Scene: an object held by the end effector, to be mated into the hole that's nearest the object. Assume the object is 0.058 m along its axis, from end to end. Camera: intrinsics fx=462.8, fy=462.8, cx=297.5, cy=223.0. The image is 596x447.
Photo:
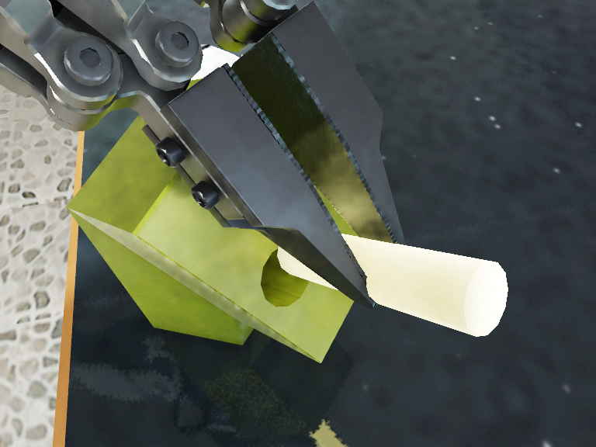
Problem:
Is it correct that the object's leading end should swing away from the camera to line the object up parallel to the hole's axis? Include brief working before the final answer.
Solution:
If it were straight, the object would be seen about 43° from end-on
It's seen about 37° from end-on
Its back end leans 43 - 37 = 6° towards the camera, so its leading end points away from the camera
So: No
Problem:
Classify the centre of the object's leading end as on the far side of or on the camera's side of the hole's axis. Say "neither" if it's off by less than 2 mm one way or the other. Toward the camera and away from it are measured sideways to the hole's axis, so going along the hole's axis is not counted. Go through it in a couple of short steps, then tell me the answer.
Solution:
Leading end at (297, 250), hole at (286, 275)
Gap along the axis ≈ 7.0 mm
Pushed straight in, it lands at (282, 246)
Its miss has a component of 13.4 px towards the camera
Scale that way ≈ 2.52 px/mm
Offset = 13.4 / 2.52 = 5.3 mm
So: Camera's side
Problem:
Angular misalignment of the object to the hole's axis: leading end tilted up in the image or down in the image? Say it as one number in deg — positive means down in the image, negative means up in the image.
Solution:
0
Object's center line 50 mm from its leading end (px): (448, 289)
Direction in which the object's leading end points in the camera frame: [-0.59, -0.11, 0.80]
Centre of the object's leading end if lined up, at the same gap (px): (302, 281)
